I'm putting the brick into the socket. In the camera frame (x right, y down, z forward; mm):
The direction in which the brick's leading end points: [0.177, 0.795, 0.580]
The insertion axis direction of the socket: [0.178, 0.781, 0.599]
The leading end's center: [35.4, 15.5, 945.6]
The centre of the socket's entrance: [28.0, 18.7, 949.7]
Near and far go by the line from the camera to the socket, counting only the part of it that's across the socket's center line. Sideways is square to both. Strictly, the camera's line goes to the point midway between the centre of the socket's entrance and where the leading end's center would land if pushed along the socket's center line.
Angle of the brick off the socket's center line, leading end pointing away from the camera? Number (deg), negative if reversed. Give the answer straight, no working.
-1.3

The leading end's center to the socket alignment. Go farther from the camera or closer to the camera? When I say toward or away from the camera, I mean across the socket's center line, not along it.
Farther

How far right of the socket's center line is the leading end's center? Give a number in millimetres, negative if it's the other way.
+7.9
